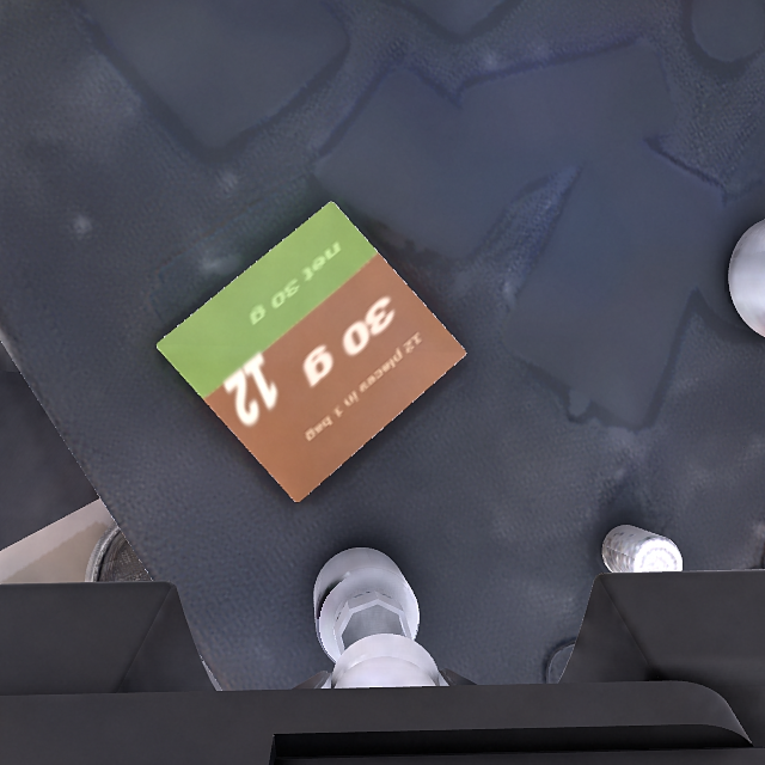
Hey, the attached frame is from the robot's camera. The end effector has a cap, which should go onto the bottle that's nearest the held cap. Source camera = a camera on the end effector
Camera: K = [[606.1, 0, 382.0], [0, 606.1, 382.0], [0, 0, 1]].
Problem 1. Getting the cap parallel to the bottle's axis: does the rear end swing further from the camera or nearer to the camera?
Nearer

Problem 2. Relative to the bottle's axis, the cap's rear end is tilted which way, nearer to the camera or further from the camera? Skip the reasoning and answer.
Further

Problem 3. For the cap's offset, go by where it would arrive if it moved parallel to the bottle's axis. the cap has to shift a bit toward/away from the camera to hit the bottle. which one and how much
toward, 3 mm

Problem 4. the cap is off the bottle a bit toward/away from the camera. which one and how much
away, 3 mm

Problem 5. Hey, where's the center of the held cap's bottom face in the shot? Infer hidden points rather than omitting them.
(385, 681)

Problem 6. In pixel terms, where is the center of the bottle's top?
(374, 638)

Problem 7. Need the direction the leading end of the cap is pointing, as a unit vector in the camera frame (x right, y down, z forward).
[0.00, -0.12, 0.99]

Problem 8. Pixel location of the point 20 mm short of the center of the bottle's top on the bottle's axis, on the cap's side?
(385, 670)

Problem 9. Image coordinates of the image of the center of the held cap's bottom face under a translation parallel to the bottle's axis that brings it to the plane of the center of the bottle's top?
(374, 649)

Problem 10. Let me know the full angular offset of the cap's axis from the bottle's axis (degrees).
12 deg
